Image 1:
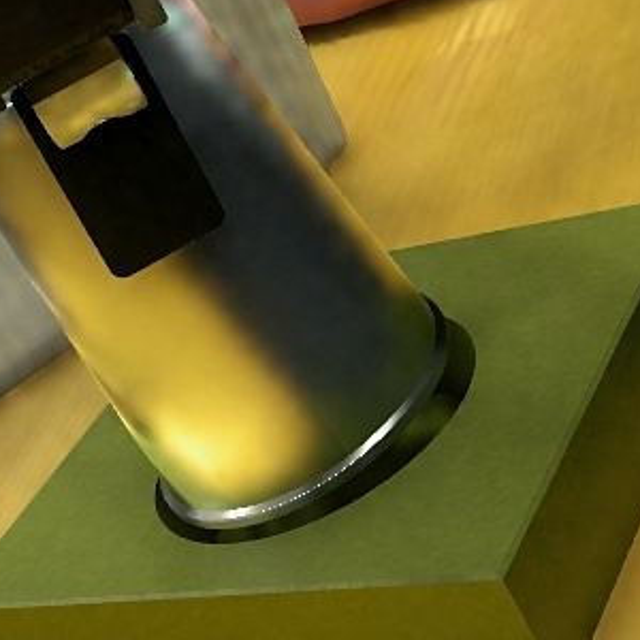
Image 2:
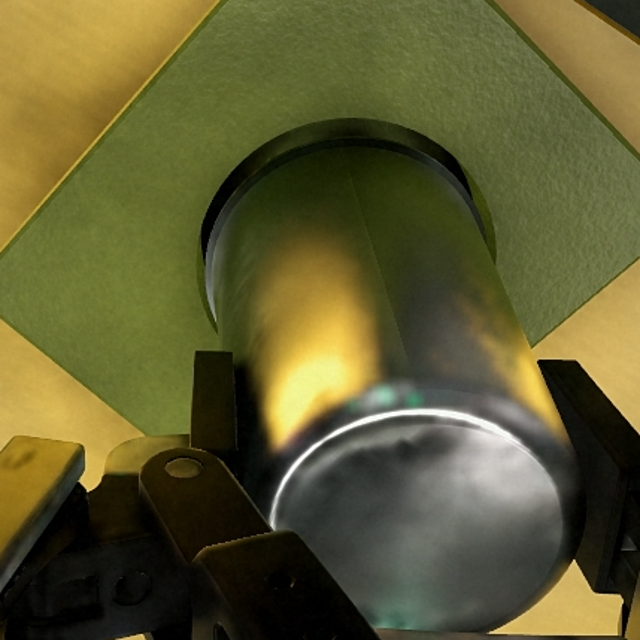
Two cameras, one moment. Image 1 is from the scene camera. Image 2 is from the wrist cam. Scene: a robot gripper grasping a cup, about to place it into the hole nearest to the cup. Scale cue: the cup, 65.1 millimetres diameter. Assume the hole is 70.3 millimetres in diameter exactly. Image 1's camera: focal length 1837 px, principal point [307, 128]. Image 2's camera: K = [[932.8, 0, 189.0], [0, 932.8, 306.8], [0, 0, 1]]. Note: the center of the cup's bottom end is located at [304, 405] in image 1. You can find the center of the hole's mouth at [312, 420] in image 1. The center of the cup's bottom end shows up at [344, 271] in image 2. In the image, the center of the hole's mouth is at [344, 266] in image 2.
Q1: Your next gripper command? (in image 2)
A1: Tilt the cup's rear end 5° closer to the camera, pivoting on its leading end. Then guide it straight in.
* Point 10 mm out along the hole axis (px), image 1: [289, 380]
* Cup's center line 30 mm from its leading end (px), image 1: [223, 291]
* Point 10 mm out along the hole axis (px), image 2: [348, 281]
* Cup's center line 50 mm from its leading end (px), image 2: [375, 385]
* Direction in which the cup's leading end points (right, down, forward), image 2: [0.03, -0.46, 0.89]
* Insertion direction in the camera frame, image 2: [0.06, -0.38, 0.92]
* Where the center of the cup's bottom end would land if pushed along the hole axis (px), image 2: [343, 265]
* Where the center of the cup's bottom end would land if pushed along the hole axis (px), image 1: [312, 419]
